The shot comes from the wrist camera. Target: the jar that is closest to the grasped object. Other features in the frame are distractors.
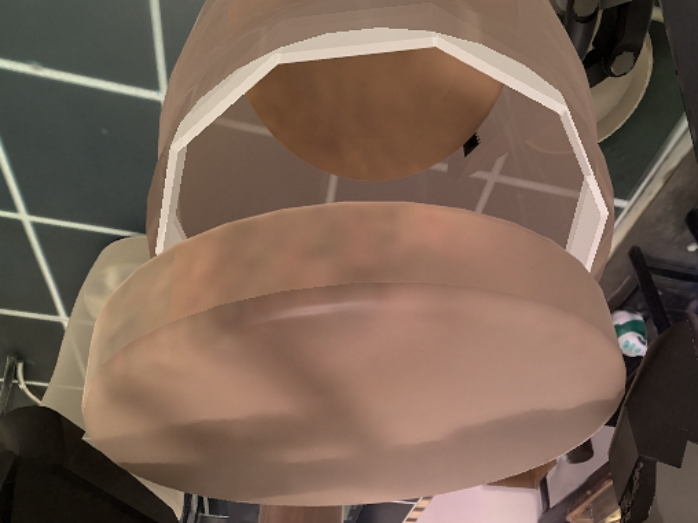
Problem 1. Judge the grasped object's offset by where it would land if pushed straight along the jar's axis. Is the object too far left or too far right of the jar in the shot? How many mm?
Left, 6.3 mm

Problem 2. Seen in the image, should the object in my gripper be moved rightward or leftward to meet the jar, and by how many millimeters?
Rightward, 6.3 mm

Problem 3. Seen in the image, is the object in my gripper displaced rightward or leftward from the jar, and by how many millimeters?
Leftward, 6.3 mm

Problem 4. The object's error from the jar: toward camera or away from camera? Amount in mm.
Away from camera, 11.6 mm.

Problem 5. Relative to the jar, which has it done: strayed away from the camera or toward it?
away

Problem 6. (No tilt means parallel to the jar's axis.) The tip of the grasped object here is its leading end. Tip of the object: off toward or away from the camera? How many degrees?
Toward, 10°

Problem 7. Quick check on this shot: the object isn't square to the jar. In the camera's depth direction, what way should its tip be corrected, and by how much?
Away from the camera, 10°

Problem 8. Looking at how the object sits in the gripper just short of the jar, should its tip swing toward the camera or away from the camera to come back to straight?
Its tip should swing 10° away from the camera.

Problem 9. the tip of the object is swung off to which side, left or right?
left

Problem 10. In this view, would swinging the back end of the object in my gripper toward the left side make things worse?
No

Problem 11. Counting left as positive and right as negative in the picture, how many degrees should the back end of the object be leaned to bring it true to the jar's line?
3°
